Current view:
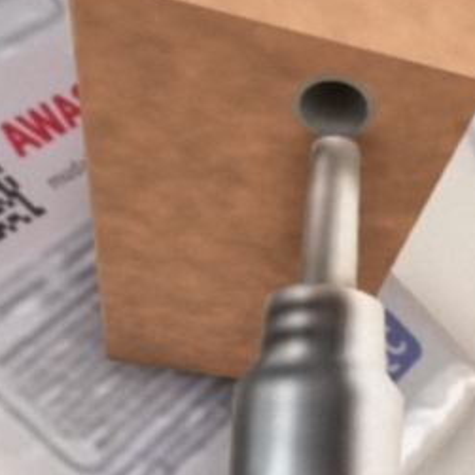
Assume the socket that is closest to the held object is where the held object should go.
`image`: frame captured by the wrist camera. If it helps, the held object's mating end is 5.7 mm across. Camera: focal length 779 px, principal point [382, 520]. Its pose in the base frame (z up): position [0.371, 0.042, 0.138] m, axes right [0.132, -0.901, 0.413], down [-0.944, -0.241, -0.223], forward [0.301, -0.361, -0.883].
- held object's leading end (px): [336, 150]
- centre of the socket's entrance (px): [333, 108]
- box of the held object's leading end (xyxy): [311, 135, 360, 164]
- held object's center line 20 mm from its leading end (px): [323, 335]
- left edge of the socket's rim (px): [299, 105]
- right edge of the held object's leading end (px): [360, 153]
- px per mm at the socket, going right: 10.2
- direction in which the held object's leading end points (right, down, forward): [0.06, -0.99, 0.11]
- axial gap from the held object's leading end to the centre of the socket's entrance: 1 mm
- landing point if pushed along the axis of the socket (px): [336, 141]
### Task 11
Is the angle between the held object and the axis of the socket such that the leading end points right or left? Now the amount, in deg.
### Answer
1° right
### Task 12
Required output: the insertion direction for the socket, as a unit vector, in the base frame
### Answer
[0.99, 0.12, 0.00]
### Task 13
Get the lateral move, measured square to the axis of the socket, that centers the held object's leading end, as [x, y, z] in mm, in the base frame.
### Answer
[-0.2, 1.9, 4.1]
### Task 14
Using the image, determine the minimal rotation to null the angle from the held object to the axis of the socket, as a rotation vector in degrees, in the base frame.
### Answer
[-1, 8, -2]
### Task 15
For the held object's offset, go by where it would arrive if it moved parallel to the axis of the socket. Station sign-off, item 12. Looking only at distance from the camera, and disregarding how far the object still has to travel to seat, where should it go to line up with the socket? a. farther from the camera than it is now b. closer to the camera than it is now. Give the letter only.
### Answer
b
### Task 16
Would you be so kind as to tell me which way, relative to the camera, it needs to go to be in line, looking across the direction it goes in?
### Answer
Toward the camera
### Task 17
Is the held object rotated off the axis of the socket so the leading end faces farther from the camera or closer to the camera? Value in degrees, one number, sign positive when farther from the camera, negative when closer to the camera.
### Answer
-9
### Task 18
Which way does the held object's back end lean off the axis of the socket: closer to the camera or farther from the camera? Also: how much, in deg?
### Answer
9° farther
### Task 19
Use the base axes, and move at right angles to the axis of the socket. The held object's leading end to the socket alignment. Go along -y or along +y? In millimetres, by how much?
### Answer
2 mm +y
